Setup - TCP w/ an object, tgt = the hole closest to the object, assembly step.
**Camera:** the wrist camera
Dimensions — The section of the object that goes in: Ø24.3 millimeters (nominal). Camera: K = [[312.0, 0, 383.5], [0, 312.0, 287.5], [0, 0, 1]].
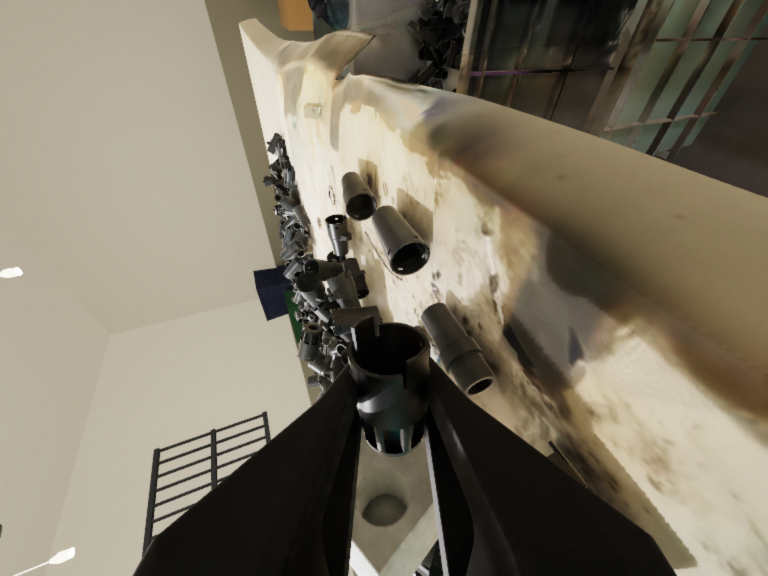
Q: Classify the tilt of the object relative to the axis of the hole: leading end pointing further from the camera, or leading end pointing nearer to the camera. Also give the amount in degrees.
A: 0°
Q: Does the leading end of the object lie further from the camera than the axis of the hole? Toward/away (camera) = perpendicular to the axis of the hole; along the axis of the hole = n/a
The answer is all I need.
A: no
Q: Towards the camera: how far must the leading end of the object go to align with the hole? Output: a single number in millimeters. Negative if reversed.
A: -6.1
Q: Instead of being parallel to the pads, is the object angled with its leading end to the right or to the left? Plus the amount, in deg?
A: 2° right
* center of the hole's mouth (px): [382, 494]
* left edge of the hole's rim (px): [355, 498]
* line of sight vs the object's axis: 35°
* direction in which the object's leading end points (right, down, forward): [0.06, 0.86, 0.51]
